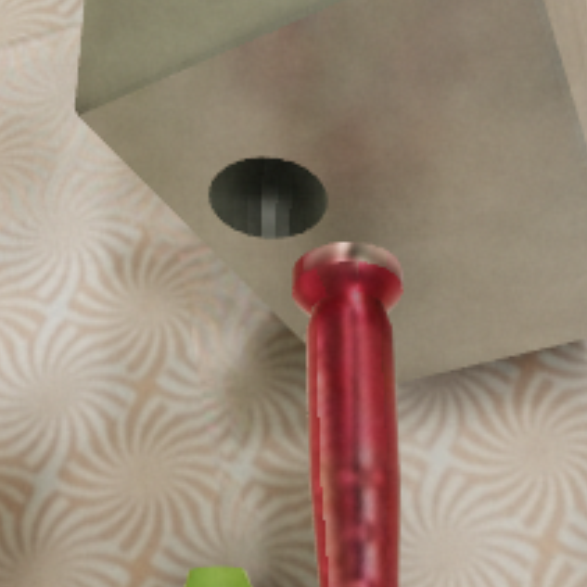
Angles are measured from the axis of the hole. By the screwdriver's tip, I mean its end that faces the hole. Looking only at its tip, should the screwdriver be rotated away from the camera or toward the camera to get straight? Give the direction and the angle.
Away from the camera, 2.7°
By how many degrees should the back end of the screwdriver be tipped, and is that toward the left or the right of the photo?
1.5°, toward the left.
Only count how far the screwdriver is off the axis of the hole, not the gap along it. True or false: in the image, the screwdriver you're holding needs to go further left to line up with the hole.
True
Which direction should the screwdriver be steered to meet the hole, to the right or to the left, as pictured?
It should be steered to the left.
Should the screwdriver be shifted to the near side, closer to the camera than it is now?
Yes
